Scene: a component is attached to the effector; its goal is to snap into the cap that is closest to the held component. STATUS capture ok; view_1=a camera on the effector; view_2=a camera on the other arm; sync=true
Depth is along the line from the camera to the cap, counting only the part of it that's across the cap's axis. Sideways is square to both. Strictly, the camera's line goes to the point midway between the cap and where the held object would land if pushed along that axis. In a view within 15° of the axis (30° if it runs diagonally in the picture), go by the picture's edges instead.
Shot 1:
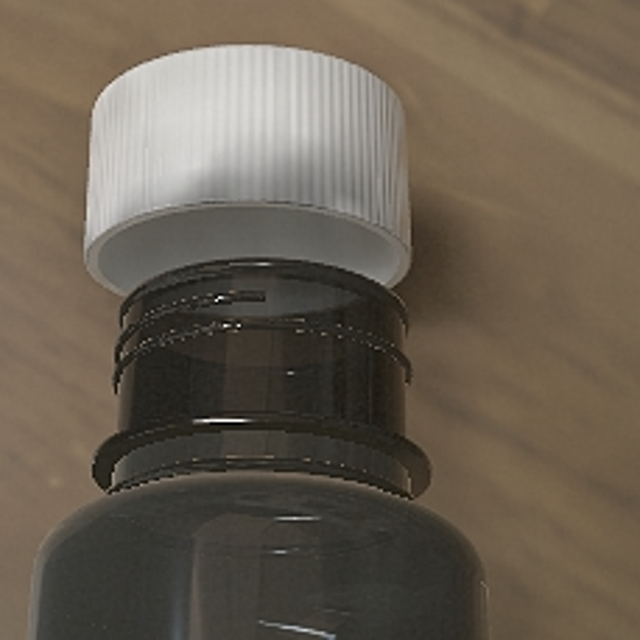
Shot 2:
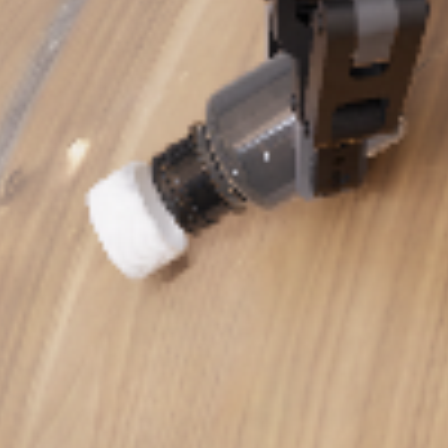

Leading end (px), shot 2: [174, 196]
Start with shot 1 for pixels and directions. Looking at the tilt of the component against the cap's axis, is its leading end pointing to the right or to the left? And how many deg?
Right, 1°
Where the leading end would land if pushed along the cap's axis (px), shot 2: [161, 204]
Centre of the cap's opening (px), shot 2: [159, 206]
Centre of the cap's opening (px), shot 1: [247, 264]
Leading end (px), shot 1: [263, 316]
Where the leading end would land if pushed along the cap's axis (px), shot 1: [263, 270]
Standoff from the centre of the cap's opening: 5.5 mm
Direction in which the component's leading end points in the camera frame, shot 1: [0.03, -0.88, 0.47]
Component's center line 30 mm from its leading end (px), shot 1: [259, 583]
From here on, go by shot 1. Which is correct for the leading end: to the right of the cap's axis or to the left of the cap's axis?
Right
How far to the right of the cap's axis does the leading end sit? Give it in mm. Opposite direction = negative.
1.8
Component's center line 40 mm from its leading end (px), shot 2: [273, 133]
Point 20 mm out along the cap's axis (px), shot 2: [209, 175]
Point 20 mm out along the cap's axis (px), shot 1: [247, 438]
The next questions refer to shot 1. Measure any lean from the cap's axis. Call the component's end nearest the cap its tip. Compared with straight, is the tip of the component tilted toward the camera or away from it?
The tip is tilted 4° away from the camera.
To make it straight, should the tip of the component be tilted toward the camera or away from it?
The tip should be tilted 4° toward the camera.
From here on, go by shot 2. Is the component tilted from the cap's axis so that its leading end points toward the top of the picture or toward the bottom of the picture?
Down
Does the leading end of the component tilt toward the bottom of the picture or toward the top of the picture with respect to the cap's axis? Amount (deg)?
Down, 2°
